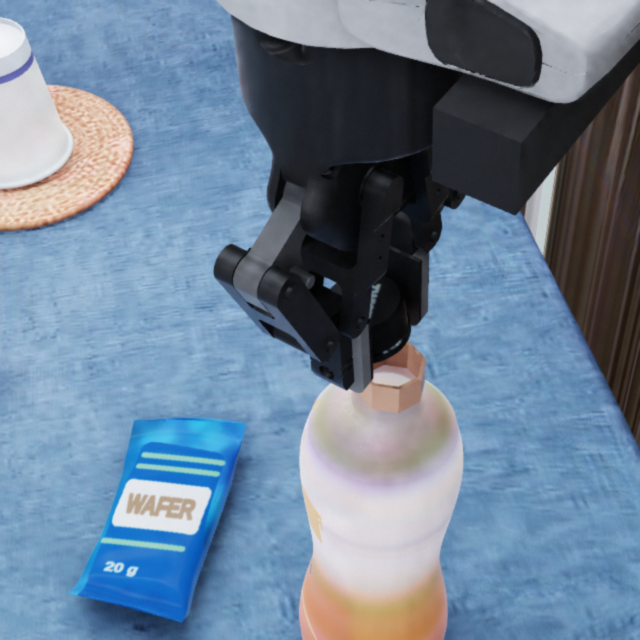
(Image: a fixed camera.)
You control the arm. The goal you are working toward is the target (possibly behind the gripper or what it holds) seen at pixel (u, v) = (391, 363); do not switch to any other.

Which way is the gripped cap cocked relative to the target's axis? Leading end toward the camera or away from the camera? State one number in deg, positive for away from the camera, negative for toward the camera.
-1
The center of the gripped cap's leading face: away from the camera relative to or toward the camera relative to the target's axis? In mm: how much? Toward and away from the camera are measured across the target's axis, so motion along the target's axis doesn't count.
Toward, 2.6 mm
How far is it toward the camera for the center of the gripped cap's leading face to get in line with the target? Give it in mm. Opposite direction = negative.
-2.6
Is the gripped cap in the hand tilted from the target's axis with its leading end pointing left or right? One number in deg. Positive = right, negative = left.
10
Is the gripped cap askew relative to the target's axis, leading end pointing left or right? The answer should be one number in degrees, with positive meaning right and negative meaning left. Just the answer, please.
10
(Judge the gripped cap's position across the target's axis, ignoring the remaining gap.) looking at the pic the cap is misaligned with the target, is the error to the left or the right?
to the left
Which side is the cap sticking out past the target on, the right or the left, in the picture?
left
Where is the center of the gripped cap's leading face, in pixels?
(368, 332)
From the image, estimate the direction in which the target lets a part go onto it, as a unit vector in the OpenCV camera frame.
[0.01, 0.70, 0.71]
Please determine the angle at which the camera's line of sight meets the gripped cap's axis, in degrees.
46°
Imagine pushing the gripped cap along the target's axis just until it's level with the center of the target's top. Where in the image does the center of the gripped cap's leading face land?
(367, 367)
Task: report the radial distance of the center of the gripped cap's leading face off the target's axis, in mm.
9.5 mm
